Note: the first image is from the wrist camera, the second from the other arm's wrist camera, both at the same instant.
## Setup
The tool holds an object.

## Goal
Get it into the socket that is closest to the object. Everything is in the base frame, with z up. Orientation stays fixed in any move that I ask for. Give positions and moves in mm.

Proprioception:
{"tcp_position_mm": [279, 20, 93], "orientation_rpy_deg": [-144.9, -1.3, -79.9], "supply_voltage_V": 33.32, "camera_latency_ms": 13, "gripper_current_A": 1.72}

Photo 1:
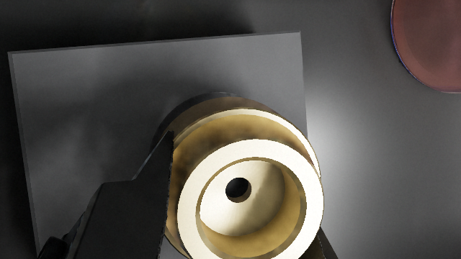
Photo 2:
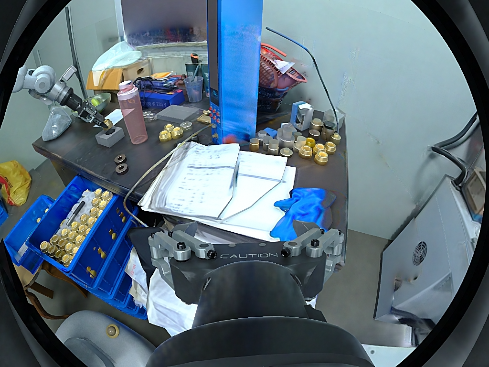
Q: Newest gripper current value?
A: 1.72 A
